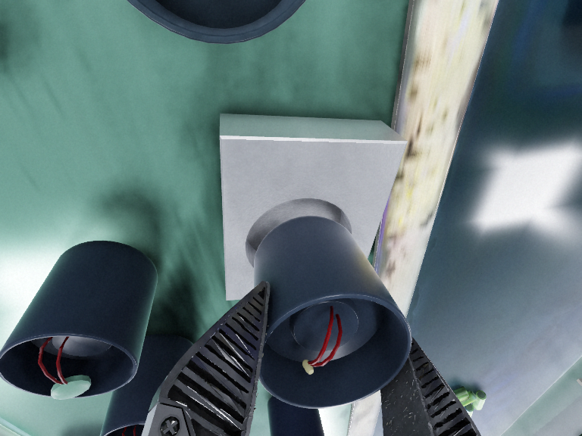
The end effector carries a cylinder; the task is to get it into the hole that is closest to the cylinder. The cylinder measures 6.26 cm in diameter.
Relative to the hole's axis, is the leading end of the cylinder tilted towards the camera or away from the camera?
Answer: away

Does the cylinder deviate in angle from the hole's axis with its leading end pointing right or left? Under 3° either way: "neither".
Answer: neither

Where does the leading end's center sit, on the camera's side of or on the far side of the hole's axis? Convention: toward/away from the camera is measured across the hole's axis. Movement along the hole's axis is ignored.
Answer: far side

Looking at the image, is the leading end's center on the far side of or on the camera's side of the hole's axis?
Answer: far side

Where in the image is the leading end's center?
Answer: x=306, y=261

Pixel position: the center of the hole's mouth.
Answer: x=299, y=244

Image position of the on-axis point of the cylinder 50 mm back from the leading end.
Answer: x=324, y=322

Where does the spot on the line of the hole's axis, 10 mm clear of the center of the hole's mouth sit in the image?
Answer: x=303, y=255

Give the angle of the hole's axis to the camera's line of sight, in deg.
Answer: 43°

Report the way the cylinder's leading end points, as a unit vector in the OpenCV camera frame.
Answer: [-0.12, -0.42, 0.90]

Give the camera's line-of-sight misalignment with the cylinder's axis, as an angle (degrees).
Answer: 35°

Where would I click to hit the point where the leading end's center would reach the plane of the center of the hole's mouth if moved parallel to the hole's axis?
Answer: x=302, y=251
